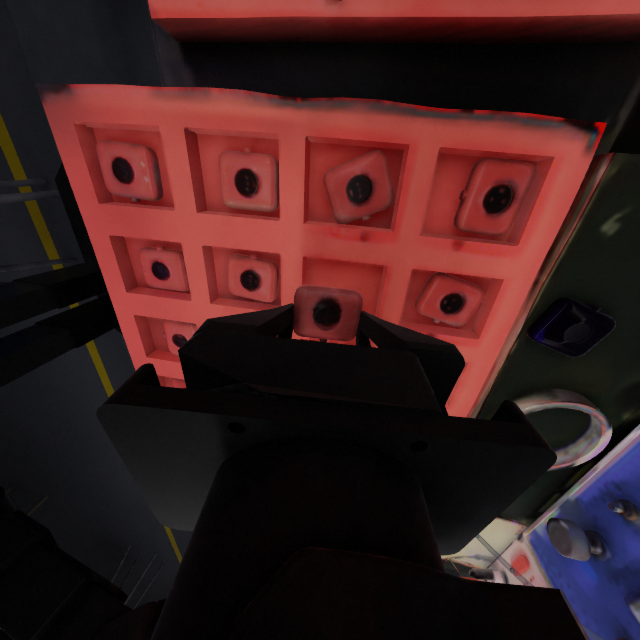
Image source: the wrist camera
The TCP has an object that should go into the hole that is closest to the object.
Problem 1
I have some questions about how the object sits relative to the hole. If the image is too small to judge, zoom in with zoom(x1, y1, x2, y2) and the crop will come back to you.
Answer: zoom(260, 200, 430, 370)
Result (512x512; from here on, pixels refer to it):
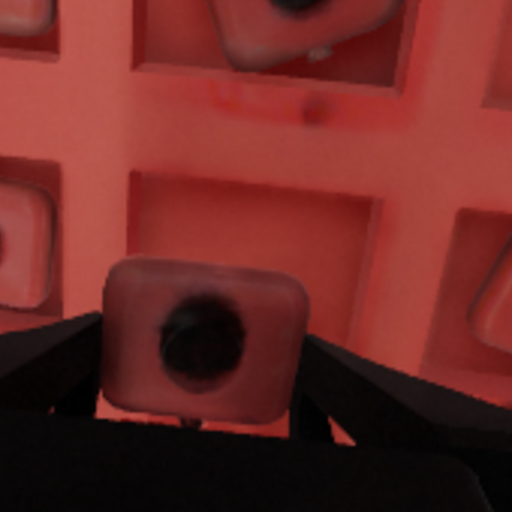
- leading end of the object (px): (201, 335)
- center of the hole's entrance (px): (244, 278)
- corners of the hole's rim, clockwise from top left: (128, 168), (388, 197), (350, 378), (120, 348)
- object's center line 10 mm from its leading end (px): (199, 359)
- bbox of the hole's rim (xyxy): [120, 168, 388, 378]
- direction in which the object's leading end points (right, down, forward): [0.05, -0.51, 0.86]
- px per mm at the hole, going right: 4.0
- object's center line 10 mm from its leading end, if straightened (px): (195, 356)

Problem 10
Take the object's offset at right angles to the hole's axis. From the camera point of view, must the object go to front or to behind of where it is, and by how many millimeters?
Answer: To front, 1 mm

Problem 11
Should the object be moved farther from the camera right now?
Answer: No

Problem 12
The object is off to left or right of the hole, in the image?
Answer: Left

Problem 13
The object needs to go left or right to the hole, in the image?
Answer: Right

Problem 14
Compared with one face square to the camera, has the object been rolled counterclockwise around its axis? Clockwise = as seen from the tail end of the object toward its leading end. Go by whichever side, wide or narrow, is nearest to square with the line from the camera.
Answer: no

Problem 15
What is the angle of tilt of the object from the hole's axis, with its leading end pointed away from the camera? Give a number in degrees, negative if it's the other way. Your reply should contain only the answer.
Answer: -3

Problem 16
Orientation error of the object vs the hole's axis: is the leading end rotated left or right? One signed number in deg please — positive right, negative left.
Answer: -6

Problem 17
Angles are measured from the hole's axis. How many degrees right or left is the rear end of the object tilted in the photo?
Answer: 6° right.
